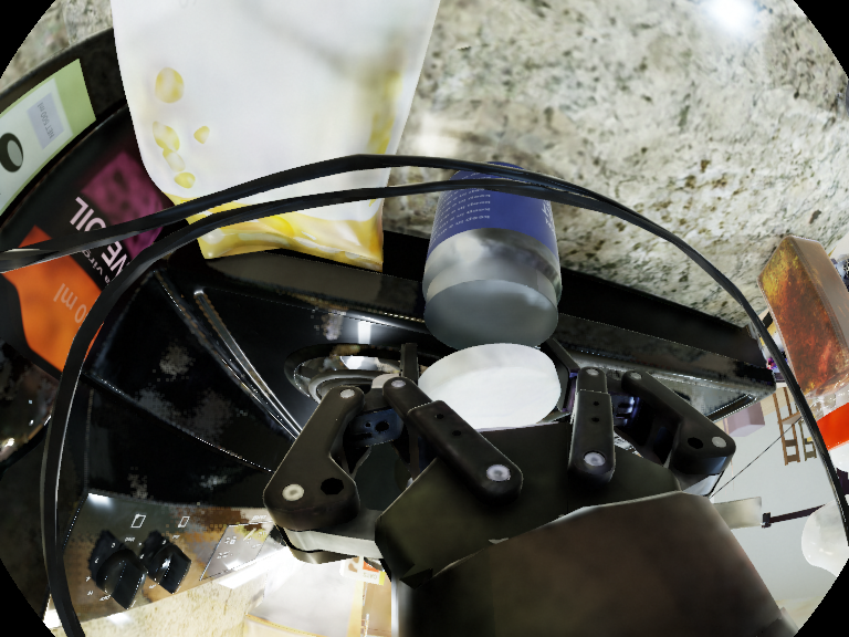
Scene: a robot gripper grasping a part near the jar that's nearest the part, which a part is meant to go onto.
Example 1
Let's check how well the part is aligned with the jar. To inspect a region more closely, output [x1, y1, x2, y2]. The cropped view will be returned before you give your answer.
[340, 240, 550, 450]
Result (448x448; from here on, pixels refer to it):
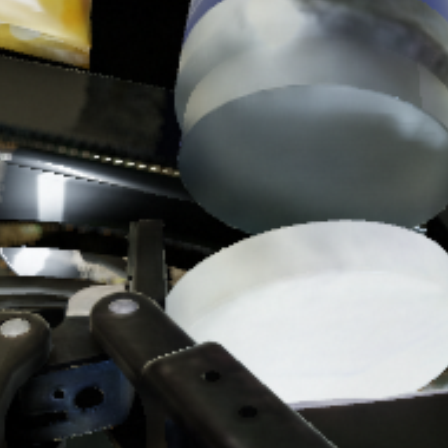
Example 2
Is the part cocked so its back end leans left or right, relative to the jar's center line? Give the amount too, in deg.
12° right
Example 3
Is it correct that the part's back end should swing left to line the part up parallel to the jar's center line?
Yes
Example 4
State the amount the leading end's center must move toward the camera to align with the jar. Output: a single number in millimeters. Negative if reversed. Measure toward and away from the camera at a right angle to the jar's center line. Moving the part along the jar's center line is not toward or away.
23.1
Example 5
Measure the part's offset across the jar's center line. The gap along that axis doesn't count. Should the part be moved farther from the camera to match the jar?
No
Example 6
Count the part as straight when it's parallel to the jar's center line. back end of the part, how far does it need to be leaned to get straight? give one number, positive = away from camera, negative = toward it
+10°
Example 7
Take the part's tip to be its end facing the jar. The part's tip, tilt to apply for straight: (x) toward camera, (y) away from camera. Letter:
x
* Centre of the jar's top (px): (320, 180)
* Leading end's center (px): (311, 318)
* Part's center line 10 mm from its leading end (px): (318, 359)
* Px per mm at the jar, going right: 4.9
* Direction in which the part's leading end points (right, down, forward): [-0.04, -0.71, 0.70]
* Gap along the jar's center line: 20.6 mm
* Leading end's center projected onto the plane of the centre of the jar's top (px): (316, 235)
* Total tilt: 16°
